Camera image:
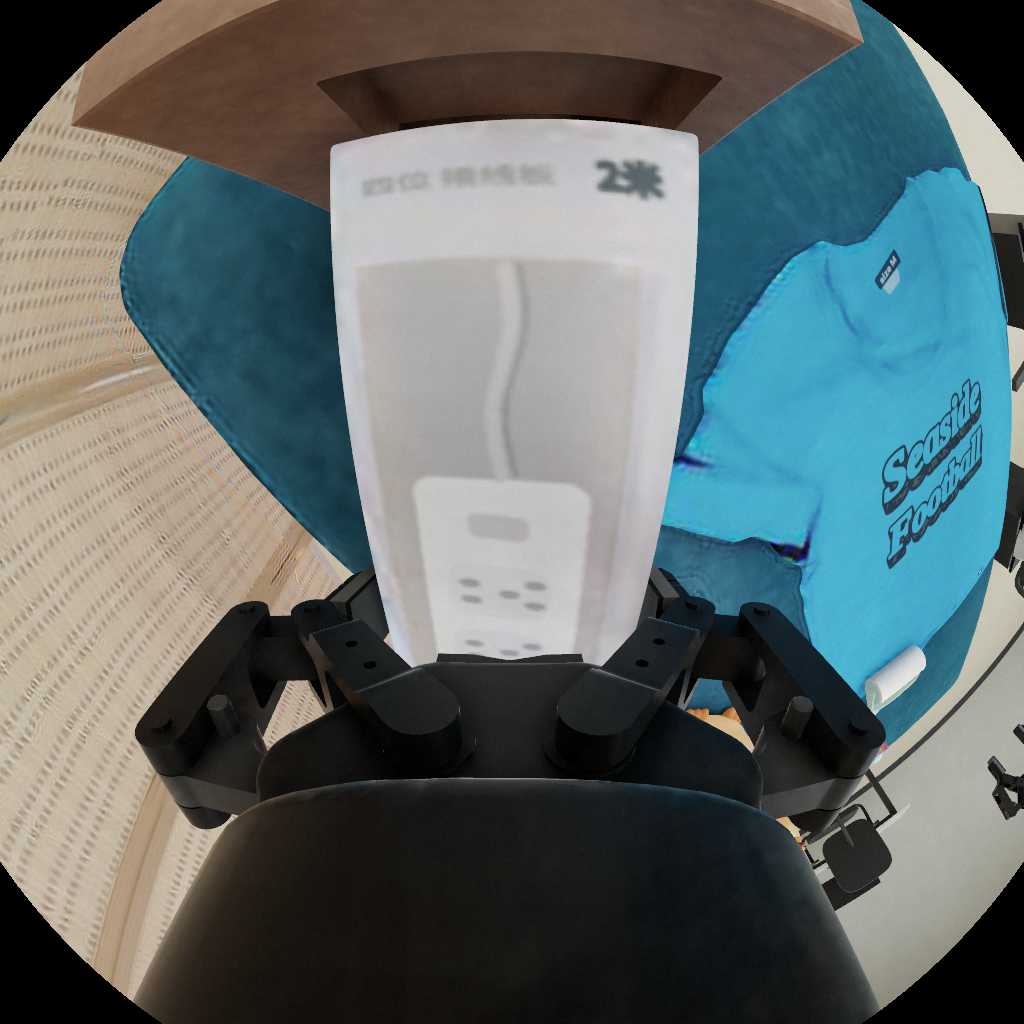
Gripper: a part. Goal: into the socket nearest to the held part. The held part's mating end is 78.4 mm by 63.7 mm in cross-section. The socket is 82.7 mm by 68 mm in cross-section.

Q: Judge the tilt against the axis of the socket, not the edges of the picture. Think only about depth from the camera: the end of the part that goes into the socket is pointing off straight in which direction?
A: Toward the camera

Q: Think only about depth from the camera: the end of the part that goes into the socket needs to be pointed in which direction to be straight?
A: Away from the camera

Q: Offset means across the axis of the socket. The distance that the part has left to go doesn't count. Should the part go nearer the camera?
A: Yes

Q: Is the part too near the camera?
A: No

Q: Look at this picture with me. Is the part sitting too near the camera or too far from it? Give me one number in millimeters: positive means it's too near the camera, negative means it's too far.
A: -5 mm
